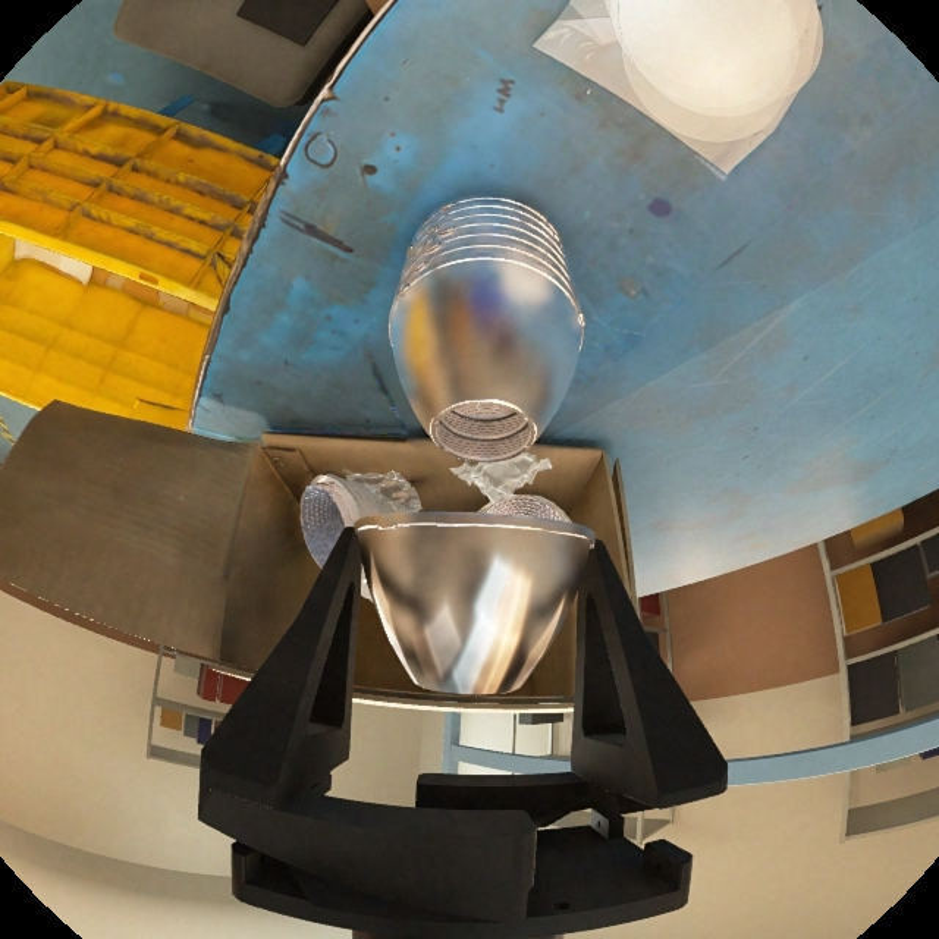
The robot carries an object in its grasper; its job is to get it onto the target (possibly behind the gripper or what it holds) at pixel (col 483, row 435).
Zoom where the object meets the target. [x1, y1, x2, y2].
[300, 310, 710, 720]
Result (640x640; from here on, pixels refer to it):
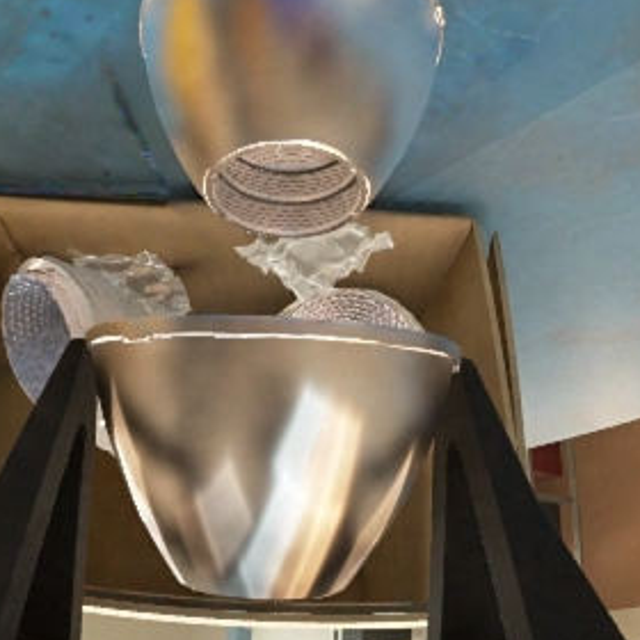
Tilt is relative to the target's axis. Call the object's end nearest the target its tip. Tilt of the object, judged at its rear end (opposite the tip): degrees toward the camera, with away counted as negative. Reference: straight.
-14°
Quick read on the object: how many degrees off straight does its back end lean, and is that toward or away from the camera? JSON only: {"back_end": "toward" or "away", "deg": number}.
{"back_end": "away", "deg": 14}
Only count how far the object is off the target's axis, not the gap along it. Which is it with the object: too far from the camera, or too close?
Too far from the camera, 15.0 mm.
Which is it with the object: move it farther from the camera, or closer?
Move it closer to the camera, 15.0 mm.
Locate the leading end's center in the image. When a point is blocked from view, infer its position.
(272, 349)
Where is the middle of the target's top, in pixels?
(286, 195)
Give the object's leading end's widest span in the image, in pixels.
375 px
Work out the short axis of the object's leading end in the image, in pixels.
53 px
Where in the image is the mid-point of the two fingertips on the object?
(271, 360)
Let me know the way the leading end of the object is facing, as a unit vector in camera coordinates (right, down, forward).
[0.05, -0.96, 0.28]
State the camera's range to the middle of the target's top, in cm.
12.5 cm
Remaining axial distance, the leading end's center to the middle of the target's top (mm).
25.7 mm
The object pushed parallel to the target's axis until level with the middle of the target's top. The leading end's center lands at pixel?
(277, 236)
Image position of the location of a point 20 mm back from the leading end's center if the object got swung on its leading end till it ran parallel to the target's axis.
(268, 450)
